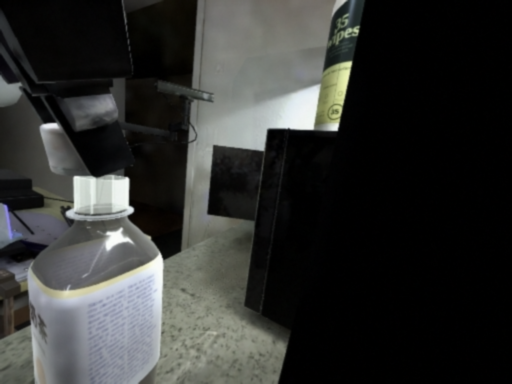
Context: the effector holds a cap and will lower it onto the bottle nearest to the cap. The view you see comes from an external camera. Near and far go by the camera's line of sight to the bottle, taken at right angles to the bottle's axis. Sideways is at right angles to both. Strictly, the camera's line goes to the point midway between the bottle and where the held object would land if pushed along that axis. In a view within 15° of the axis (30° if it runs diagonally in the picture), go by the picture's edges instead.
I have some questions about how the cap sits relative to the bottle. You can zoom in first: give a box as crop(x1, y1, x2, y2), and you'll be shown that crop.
crop(0, 120, 130, 250)
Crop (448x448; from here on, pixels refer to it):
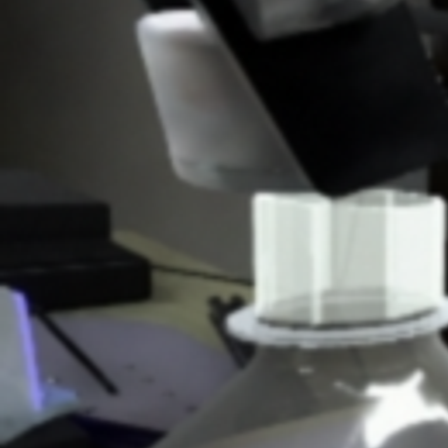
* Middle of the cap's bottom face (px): x=313, y=164
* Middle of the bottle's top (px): x=357, y=197
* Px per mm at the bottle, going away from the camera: 0.8
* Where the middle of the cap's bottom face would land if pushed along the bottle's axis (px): x=313, y=194
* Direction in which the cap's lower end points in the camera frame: [-0.16, 0.92, 0.37]

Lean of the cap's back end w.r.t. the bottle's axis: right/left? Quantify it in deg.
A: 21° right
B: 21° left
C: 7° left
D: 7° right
C

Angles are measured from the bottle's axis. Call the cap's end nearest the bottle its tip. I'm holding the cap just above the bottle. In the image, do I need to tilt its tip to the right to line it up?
No

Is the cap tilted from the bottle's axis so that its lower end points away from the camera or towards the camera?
Away

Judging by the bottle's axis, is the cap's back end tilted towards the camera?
Yes
